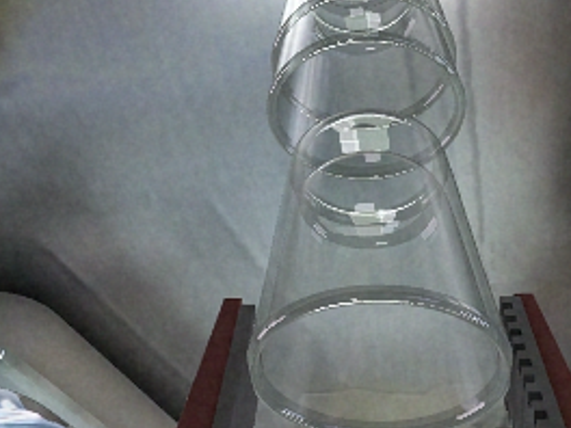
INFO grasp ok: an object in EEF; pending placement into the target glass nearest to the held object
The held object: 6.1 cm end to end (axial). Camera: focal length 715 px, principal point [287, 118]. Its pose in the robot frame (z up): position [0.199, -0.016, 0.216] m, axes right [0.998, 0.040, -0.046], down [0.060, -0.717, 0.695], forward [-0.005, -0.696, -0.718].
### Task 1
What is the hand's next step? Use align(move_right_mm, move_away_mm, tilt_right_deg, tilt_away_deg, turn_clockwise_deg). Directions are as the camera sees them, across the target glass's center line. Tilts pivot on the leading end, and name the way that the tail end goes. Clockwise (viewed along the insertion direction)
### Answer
align(0.0, -7.9, 0, 5, 0)
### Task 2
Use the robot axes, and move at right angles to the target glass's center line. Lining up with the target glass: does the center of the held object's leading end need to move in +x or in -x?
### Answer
-x
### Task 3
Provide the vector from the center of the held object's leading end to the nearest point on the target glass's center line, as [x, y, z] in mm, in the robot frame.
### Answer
[-1.2, 7.8, 0.0]
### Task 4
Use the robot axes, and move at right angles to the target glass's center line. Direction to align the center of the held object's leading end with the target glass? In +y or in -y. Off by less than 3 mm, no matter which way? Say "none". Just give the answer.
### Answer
+y
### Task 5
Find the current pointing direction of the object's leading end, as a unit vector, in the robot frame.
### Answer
[0.01, -0.08, -1.00]
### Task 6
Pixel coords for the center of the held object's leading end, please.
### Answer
[367, 165]
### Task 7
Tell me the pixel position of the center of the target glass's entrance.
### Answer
[365, 116]
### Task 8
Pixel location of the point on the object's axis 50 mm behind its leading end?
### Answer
[376, 332]
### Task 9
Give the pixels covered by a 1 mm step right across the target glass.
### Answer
3.8
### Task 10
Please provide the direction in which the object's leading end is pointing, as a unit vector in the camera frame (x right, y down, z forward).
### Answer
[0.05, -0.64, 0.77]
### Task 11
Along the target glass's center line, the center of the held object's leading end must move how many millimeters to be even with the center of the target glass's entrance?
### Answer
10 mm
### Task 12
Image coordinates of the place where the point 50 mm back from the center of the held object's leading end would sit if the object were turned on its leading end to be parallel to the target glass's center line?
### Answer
[375, 343]
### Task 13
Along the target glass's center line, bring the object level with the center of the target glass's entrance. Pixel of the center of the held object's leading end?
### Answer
[366, 137]
